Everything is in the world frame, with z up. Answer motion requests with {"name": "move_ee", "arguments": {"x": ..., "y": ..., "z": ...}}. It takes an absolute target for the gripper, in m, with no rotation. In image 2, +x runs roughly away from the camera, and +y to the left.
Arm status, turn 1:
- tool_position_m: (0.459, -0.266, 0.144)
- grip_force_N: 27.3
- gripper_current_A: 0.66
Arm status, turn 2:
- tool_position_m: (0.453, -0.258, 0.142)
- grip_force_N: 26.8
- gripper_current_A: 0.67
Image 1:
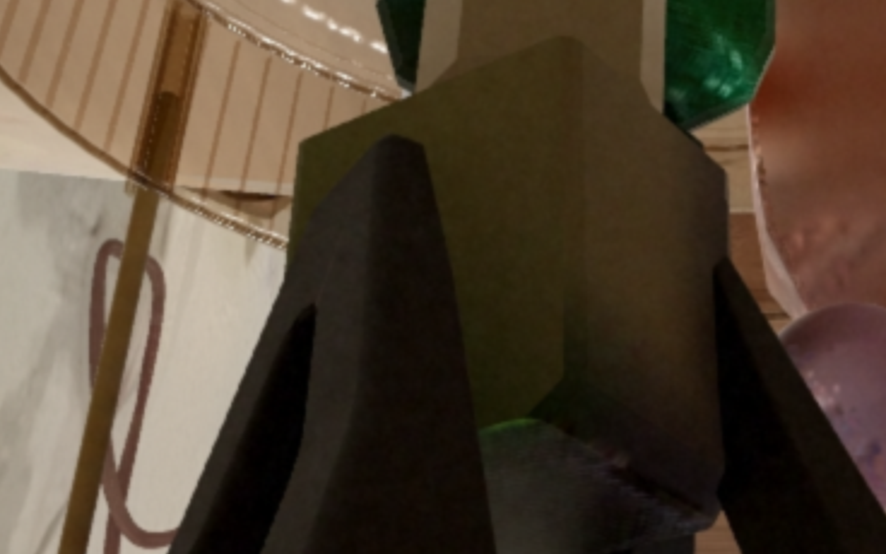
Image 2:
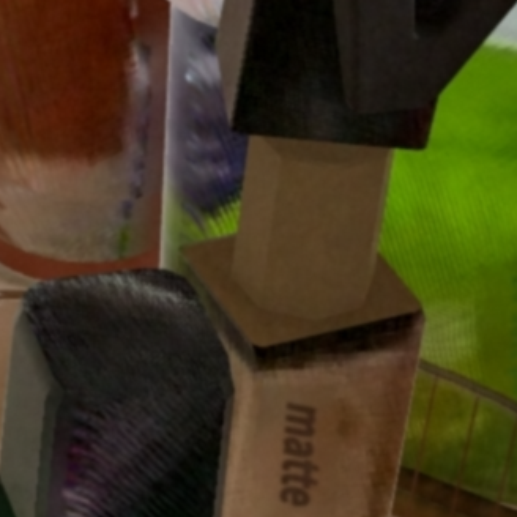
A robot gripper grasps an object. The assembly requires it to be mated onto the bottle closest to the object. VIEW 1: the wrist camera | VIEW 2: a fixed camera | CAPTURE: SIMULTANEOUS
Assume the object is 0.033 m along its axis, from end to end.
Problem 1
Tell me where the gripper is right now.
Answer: (0.453, -0.258, 0.142)
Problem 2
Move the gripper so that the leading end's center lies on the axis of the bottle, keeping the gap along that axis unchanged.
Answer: {"name": "move_ee", "arguments": {"x": 0.452, "y": -0.260, "z": 0.142}}
